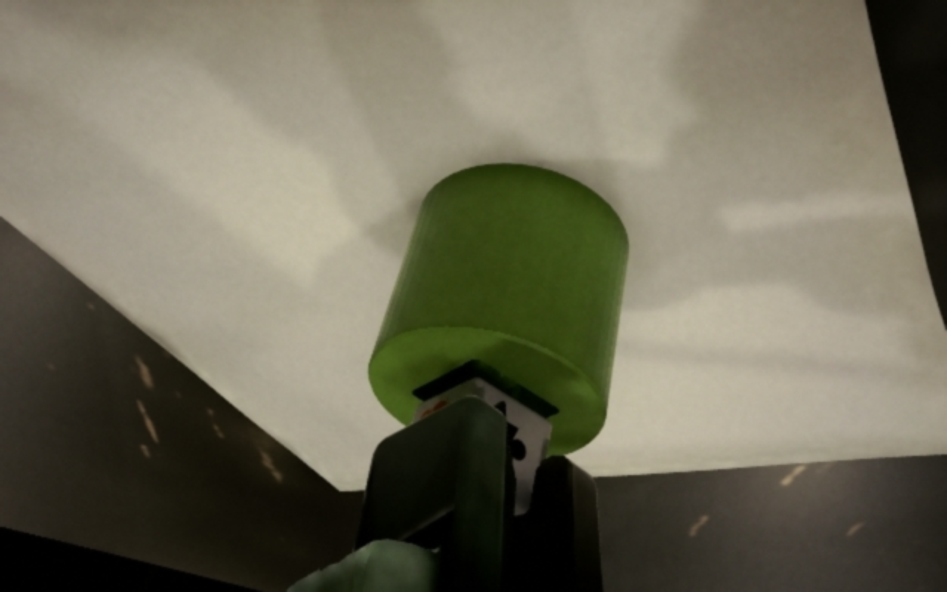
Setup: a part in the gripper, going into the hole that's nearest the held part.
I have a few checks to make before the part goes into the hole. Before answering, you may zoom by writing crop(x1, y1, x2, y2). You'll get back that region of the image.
crop(330, 260, 640, 570)
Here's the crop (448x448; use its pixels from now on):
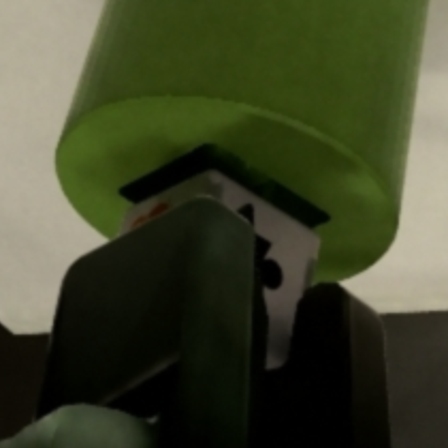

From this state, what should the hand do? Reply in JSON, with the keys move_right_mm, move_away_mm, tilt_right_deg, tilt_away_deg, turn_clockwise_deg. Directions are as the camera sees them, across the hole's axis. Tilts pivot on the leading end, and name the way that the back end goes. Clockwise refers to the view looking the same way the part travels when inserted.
{"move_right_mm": -0.4, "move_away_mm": 0.1, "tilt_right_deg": 1, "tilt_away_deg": -1, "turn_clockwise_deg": 0}

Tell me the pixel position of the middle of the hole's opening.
(222, 204)

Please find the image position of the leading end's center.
(222, 219)

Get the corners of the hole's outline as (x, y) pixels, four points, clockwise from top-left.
(113, 191), (211, 140), (335, 218), (232, 261)

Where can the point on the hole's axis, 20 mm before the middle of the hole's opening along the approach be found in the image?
(182, 378)

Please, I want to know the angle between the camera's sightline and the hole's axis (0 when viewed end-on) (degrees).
60

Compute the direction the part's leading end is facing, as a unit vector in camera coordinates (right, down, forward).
[0.21, -0.79, 0.58]

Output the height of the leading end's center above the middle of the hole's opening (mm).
1.8

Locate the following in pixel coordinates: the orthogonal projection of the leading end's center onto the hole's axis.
(219, 219)

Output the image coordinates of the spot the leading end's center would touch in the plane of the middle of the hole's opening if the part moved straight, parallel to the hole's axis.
(226, 205)

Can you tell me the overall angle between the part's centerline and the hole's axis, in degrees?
1
